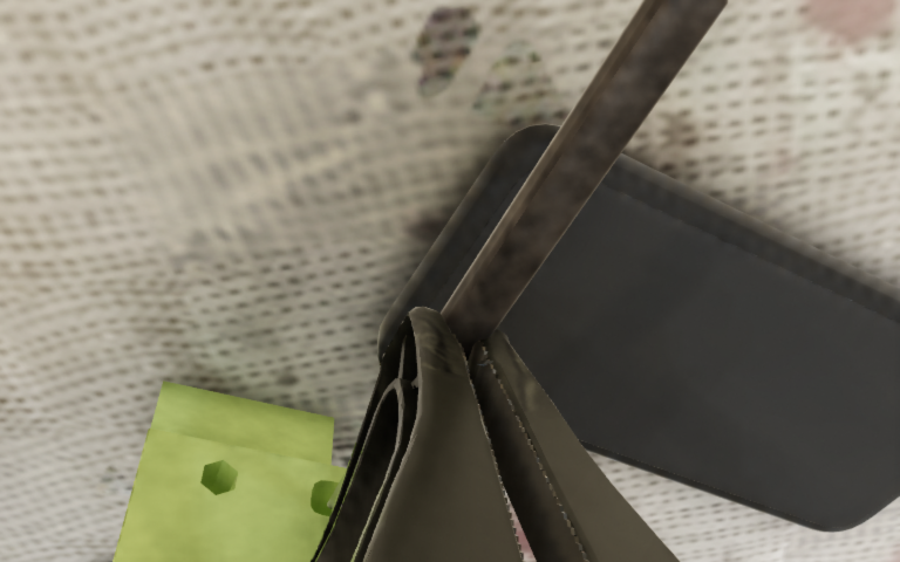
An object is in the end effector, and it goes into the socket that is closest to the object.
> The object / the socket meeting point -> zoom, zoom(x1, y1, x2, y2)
zoom(290, 442, 410, 562)
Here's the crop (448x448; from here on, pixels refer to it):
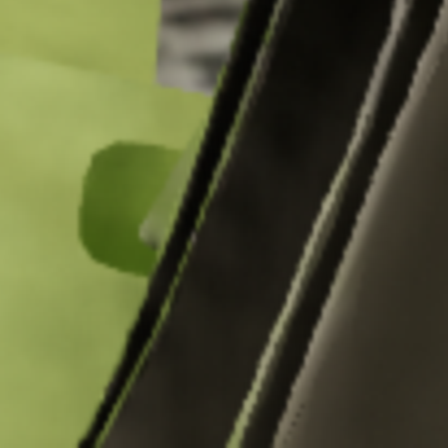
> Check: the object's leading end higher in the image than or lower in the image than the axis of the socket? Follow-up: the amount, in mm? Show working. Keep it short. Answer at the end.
Leading end at (191, 244), socket at (164, 212)
Gap along the axis ≈ 3.2 mm
Pushed straight in, it lands at (174, 270)
Its miss has a component of 55.3 px toward the bottom of the picture
Scale that way ≈ 18.98 px/mm
Offset = 55.3 / 18.98 = 2.9 mm
So: Lower, 2.9 mm
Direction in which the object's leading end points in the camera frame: [-0.43, 0.68, 0.60]
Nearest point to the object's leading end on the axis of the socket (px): (181, 186)
